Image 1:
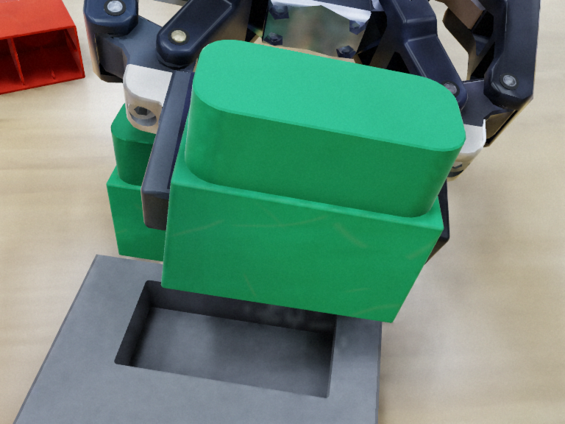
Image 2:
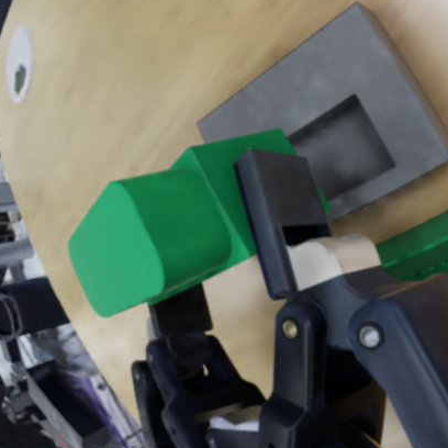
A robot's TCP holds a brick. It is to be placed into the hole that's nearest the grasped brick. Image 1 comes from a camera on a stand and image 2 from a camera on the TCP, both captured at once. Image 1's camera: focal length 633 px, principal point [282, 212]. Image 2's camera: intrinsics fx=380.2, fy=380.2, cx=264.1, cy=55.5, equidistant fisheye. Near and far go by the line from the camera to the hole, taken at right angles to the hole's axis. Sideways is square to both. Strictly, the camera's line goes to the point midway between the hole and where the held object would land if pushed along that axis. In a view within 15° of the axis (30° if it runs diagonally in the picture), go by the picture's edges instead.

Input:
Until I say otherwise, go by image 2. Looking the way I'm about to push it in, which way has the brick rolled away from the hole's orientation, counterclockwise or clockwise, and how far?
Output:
Counterclockwise, 6°.

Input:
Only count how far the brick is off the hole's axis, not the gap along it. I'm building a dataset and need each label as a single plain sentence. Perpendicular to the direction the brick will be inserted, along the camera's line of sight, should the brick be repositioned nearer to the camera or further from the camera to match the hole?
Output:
It should be repositioned nearer to the camera.

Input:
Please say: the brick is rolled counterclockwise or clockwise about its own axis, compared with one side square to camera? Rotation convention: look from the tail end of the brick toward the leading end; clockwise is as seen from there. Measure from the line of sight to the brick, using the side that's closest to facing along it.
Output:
counterclockwise

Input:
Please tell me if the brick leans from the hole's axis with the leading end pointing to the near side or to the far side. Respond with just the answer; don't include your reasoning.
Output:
near side

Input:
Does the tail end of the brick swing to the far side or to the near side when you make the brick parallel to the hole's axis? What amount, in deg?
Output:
near side, 8 degrees

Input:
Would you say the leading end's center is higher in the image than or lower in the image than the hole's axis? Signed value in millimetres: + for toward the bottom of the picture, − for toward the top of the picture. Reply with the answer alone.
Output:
6.0

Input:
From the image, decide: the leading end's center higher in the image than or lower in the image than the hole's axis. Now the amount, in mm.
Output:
lower, 6.0 mm
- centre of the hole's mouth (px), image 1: [231, 334]
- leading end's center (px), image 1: [281, 261]
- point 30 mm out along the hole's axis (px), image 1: [231, 272]
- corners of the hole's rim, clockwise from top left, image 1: [146, 279], [338, 309], [328, 398], [113, 363]
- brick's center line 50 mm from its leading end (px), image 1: [323, 120]
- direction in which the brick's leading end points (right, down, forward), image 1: [-0.19, 0.69, 0.69]
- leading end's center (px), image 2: [248, 209]
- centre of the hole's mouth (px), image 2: [310, 167]
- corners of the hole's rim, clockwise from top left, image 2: [240, 165], [354, 92], [396, 166], [271, 229]
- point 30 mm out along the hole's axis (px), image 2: [273, 181]
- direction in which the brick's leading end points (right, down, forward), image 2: [0.63, 0.01, 0.78]
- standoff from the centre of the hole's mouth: 32.1 mm
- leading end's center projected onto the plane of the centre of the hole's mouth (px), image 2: [291, 190]
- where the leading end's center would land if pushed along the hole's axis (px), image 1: [276, 329]
